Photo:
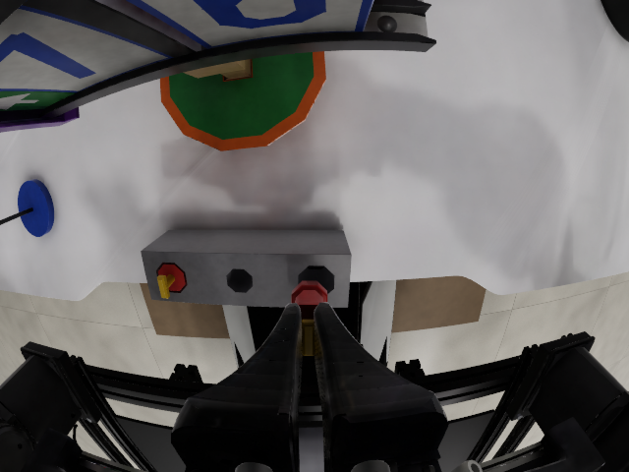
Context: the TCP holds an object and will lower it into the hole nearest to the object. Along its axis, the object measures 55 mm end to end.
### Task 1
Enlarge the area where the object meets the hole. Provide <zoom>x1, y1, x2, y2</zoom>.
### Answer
<zoom>210, 220, 380, 390</zoom>
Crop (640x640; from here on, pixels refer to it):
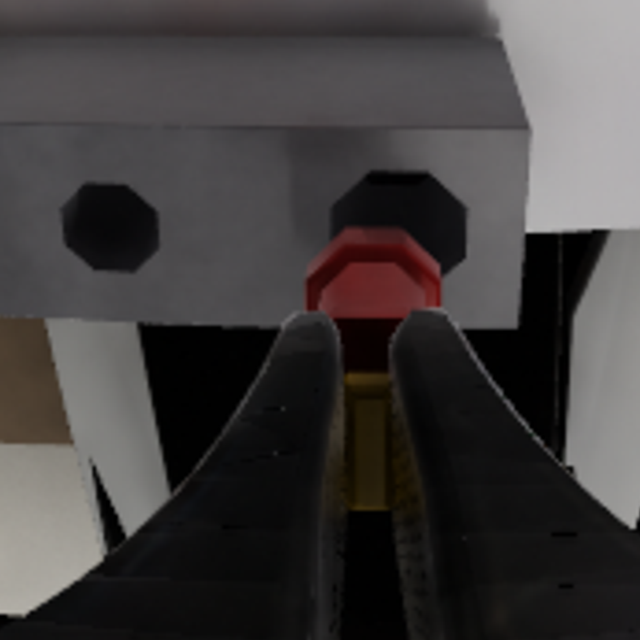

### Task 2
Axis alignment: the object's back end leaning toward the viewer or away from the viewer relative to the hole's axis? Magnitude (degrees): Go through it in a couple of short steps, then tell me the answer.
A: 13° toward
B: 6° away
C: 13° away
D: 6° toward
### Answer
If it were straight, the object would be seen about 31° from end-on
It's seen about 18° from end-on
Its back end leans 31 - 18 = 13° toward the viewer, so its leading end points away from the viewer
Answer: A

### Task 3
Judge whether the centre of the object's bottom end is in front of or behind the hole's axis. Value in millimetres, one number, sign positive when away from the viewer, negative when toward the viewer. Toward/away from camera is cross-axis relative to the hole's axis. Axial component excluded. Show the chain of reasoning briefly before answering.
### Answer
Leading end at (373, 288), hole at (398, 233)
Gap along the axis ≈ 13.9 mm
Pushed straight in, it lands at (374, 243)
Its miss has a component of 9.6 px away from the viewer
Scale that way ≈ 5.58 px/mm
Offset = 9.6 / 5.58 = 1.7 mm
Answer: 1.7

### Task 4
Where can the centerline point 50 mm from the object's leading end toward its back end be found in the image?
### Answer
(370, 434)

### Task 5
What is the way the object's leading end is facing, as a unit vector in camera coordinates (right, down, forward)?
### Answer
[-0.01, -0.11, 0.99]
